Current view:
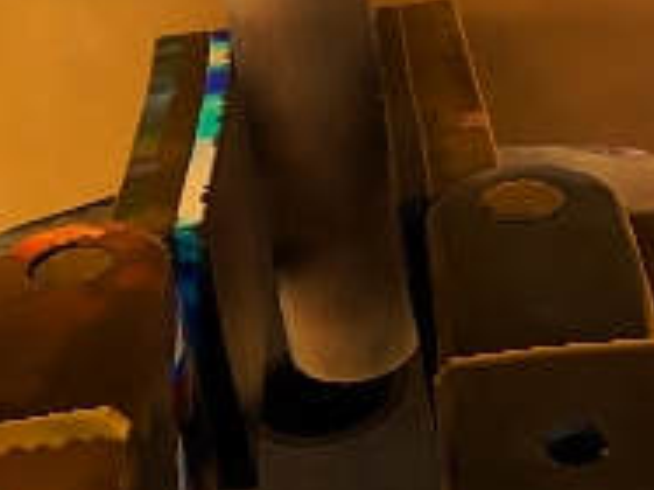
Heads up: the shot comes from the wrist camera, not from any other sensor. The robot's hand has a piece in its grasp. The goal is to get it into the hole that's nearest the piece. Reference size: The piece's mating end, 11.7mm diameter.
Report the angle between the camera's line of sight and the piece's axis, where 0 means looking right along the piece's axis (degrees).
57
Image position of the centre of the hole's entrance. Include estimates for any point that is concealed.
(324, 390)
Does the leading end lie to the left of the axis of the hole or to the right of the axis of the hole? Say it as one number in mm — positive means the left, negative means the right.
-4
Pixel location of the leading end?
(355, 348)
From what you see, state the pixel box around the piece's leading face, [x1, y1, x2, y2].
[291, 312, 420, 385]
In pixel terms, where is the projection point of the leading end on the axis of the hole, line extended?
(315, 356)
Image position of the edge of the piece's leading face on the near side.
(365, 384)
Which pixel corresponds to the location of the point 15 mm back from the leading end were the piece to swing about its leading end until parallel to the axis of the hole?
(321, 206)
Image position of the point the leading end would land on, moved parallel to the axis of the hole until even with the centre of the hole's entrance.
(363, 382)
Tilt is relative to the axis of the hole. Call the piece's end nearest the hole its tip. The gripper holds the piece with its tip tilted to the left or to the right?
The tip is tilted to the left.
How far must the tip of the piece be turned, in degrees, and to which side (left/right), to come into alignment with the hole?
4 degrees, right
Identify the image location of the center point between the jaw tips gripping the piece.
(322, 127)
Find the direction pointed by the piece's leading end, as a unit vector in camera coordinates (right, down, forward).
[0.15, 0.88, 0.46]
